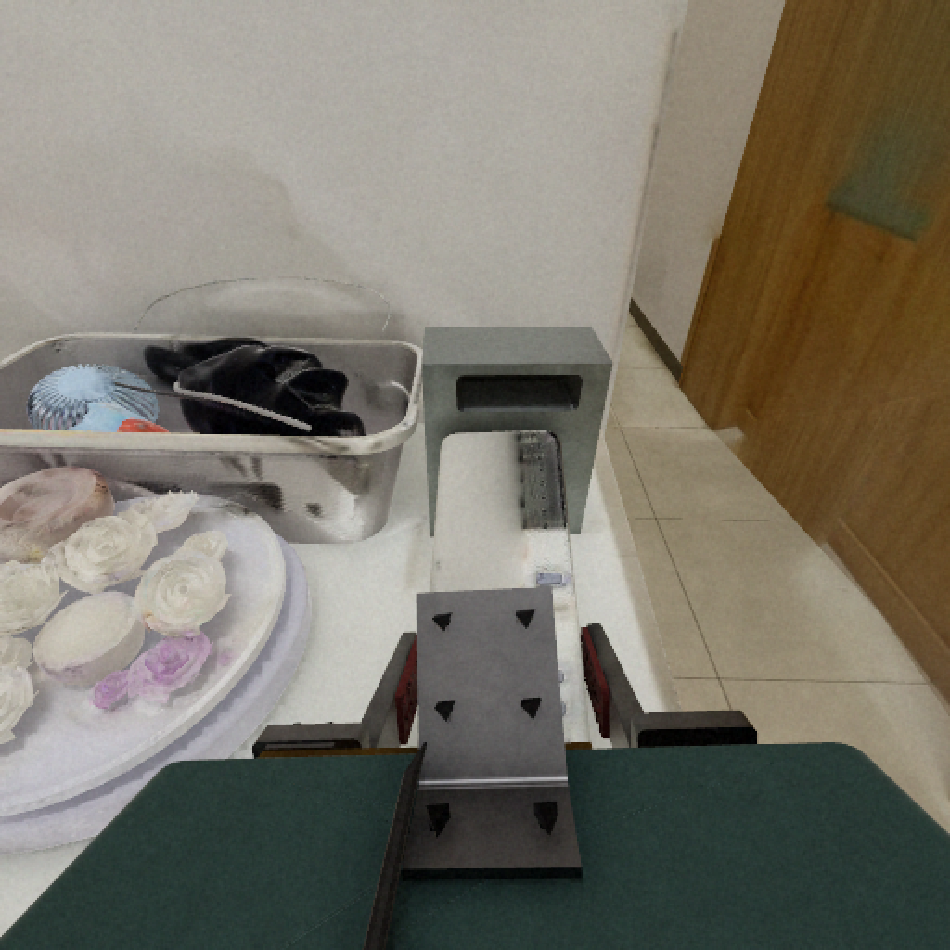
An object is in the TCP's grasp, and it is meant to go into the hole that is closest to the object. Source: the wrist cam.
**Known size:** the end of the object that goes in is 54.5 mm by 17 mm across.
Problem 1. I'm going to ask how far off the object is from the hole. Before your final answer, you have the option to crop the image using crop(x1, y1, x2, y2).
crop(350, 290, 690, 630)
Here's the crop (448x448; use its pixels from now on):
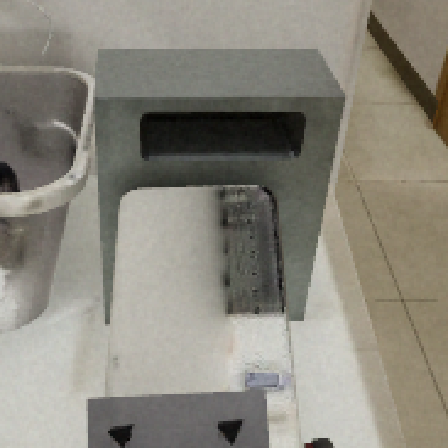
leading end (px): (197, 197)
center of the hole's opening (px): (222, 136)
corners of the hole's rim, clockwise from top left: (139, 112), (307, 111), (300, 159), (139, 161)
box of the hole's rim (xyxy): [139, 111, 307, 161]
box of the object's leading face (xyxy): [127, 180, 267, 212]
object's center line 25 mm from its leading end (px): (198, 258)
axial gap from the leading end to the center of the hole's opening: 5.2 mm
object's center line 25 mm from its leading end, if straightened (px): (204, 239)
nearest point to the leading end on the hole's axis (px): (223, 144)

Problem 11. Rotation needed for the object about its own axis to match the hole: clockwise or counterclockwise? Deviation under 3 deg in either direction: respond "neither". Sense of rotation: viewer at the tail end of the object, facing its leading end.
clockwise

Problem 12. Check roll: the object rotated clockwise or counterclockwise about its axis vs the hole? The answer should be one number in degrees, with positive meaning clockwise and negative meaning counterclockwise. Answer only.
-6

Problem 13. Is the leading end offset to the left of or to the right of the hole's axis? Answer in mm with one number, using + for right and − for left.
-12.0

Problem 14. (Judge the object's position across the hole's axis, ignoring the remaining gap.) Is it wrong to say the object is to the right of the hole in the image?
Yes

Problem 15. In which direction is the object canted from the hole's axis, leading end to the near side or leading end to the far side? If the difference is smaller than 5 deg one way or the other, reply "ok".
near side

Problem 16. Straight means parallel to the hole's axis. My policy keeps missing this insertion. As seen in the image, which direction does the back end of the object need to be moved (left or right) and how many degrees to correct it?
Right, 7 degrees

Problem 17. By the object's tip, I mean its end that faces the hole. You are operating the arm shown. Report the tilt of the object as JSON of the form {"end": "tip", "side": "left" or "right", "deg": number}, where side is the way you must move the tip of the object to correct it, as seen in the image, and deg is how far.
{"end": "tip", "side": "left", "deg": 7}

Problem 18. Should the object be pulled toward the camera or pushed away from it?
pulled

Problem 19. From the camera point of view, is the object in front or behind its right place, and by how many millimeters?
Behind, 19.0 mm
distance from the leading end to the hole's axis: 22.4 mm
